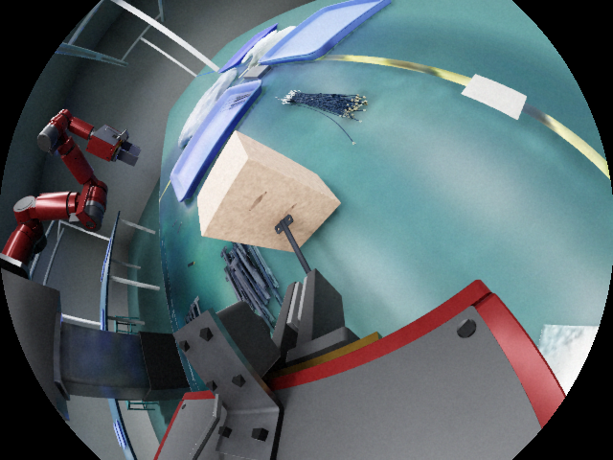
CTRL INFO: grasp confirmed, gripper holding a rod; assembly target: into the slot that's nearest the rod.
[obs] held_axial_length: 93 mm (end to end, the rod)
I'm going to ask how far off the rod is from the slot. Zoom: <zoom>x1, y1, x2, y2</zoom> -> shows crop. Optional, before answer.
<zoom>230, 180, 350, 300</zoom>
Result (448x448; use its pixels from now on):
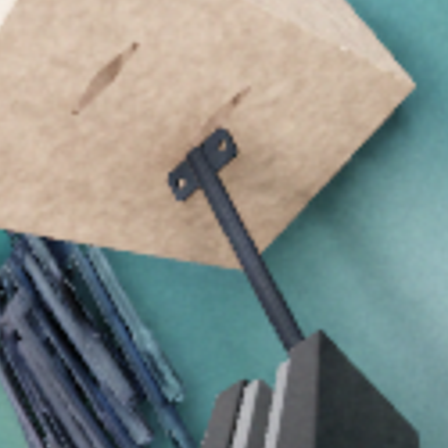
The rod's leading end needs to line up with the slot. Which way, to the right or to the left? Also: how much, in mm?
8.1 mm right
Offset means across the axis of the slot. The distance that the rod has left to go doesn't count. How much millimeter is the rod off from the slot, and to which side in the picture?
8.1 mm to the left
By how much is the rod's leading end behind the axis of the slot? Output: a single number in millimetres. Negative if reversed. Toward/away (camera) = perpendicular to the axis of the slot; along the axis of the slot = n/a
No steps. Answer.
2.0
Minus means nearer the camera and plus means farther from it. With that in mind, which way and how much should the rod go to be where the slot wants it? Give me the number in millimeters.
-2.0 mm
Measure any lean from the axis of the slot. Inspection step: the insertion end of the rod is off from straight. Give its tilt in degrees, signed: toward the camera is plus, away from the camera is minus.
10.1°
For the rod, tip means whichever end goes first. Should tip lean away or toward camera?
away
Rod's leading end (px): (193, 151)
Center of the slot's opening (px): (218, 117)
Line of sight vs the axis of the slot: 48.5°
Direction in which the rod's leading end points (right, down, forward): [-0.45, -0.79, 0.42]
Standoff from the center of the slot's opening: 3.2 mm
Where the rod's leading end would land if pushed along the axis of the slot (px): (188, 141)
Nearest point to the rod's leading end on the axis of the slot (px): (224, 127)
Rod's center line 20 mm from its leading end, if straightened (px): (229, 220)
